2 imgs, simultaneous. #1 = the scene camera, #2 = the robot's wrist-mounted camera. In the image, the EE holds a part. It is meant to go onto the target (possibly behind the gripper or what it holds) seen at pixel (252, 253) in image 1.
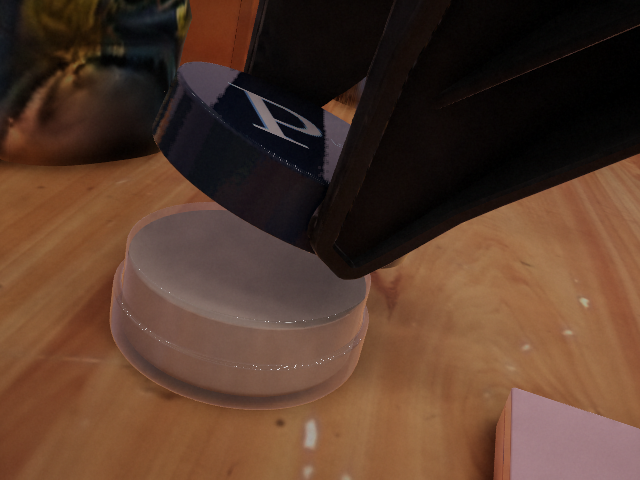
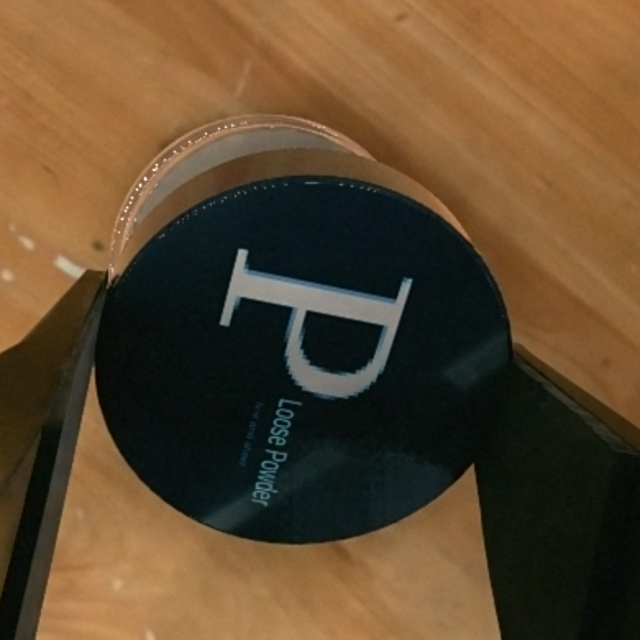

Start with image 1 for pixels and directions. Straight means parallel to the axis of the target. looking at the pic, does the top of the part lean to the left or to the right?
right
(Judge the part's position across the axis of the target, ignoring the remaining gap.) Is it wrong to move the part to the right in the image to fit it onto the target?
Yes
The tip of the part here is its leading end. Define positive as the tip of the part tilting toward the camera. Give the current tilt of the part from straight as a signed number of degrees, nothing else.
3
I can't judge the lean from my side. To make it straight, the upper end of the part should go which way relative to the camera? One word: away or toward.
toward
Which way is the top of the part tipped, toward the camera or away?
away
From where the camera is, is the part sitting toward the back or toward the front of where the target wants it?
back
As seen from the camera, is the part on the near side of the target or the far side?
far
